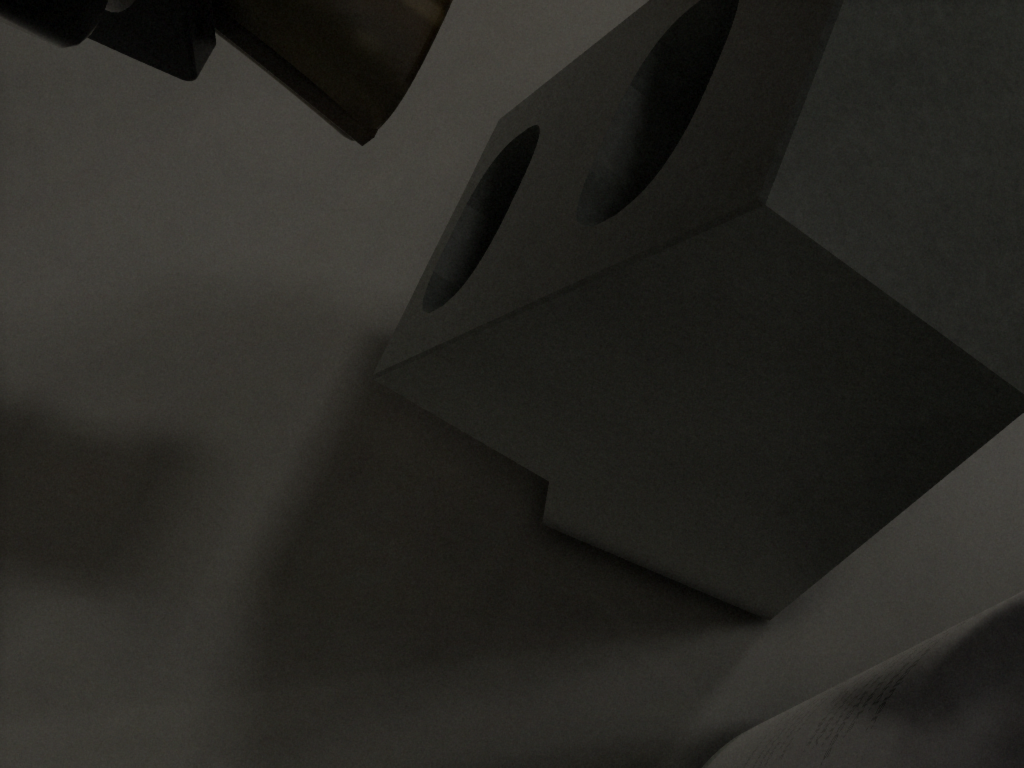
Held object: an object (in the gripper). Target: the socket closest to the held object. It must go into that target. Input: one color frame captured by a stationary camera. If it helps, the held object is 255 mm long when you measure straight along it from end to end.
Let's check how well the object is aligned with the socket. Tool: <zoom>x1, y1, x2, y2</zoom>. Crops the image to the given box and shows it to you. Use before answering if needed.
<zoom>100, 0, 680, 580</zoom>
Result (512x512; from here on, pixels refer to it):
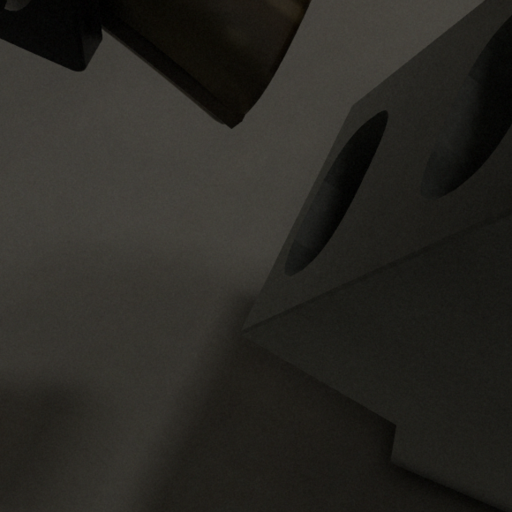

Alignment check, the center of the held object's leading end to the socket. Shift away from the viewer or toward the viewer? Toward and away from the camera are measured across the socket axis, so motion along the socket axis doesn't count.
Away

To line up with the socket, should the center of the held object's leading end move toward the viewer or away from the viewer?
Away

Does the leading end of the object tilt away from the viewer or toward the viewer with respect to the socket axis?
Away

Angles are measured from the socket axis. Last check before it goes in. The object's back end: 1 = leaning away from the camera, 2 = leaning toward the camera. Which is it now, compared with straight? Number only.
2
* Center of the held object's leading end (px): x=274, y=53
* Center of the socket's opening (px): x=335, y=193
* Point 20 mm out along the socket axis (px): x=250, y=137
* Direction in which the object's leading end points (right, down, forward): [0.79, 0.48, 0.39]
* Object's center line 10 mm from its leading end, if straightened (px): x=227, y=20
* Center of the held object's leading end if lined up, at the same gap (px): x=224, y=120
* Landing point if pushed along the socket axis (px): x=390, y=133
